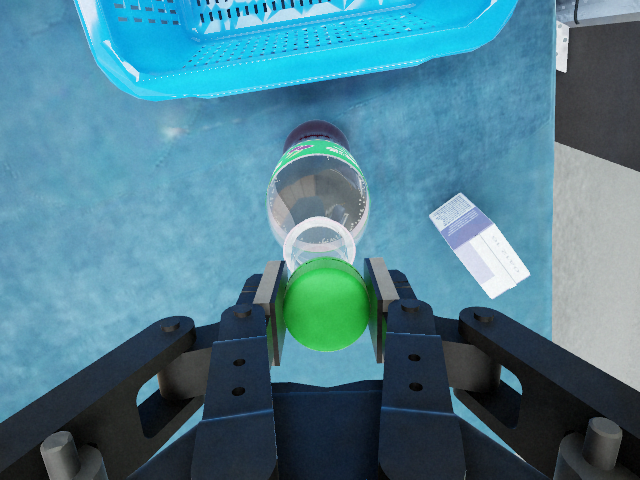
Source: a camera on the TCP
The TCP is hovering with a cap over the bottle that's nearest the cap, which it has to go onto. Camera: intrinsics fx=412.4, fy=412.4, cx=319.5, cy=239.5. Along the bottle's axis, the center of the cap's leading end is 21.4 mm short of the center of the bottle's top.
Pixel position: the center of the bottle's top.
(319, 269)
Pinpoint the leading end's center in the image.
(326, 296)
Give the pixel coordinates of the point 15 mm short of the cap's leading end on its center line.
(326, 310)
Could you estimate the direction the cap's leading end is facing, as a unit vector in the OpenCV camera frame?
[0.00, -0.19, 0.98]
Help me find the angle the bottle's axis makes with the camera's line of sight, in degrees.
28°
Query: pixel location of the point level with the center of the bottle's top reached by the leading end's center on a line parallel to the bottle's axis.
(324, 269)
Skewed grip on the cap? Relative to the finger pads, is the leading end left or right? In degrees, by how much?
Left, 1°
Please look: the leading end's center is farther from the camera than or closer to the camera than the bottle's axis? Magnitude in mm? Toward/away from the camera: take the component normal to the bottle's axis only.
Closer, 0.1 mm
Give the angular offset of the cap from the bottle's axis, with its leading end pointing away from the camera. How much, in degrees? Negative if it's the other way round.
13
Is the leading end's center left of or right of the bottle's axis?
Right
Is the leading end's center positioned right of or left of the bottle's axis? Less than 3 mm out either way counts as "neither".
neither
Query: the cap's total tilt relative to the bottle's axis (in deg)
13°
